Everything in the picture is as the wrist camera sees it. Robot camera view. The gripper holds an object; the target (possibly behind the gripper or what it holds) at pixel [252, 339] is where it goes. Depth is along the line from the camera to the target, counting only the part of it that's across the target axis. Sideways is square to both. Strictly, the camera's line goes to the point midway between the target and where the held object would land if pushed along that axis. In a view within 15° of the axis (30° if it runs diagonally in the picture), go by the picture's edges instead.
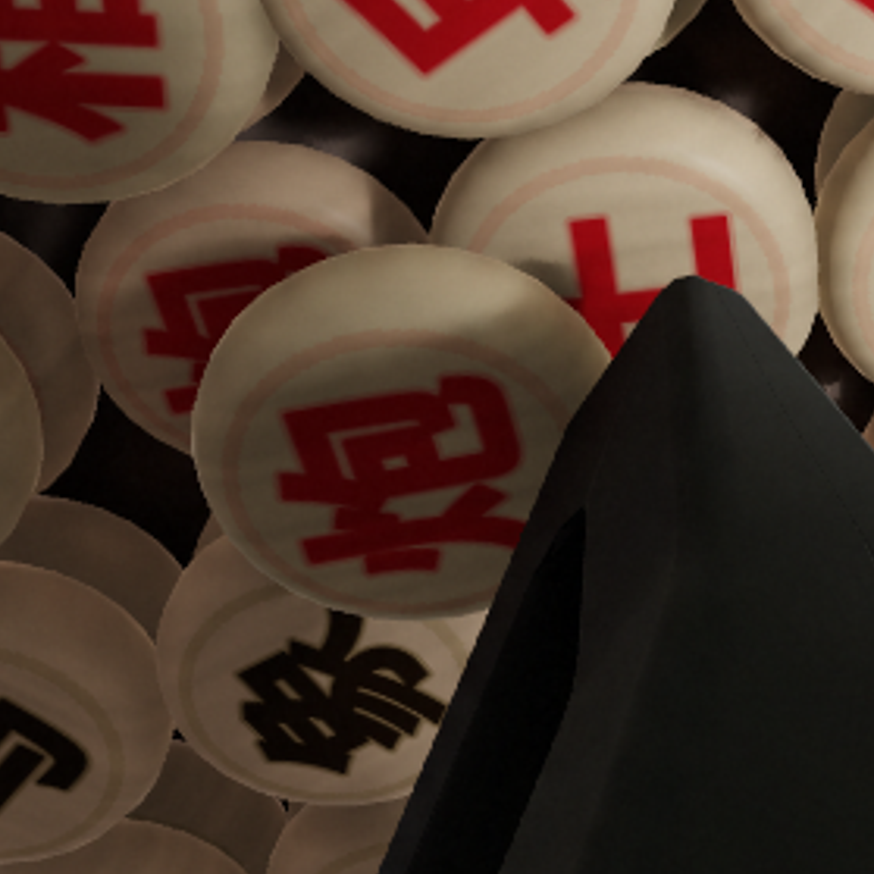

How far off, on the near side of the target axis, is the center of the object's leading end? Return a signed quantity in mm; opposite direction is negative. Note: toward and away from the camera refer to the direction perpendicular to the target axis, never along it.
7

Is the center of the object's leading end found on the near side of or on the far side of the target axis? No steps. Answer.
near side

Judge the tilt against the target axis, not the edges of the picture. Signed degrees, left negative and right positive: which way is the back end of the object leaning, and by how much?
+2°

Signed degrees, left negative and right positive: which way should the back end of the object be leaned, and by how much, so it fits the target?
-2°

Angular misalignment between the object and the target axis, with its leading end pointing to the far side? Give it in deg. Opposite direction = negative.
-1

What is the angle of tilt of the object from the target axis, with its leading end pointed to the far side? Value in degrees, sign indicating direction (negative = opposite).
-1

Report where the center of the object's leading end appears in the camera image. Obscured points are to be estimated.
(421, 396)

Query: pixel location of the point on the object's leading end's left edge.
(226, 349)

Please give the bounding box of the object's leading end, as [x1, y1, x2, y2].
[222, 231, 615, 545]

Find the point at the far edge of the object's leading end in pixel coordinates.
(371, 539)

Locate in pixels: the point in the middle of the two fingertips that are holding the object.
(656, 355)

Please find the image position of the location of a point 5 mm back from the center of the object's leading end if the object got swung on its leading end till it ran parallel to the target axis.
(410, 445)

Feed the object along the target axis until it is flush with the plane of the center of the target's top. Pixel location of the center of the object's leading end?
(440, 305)
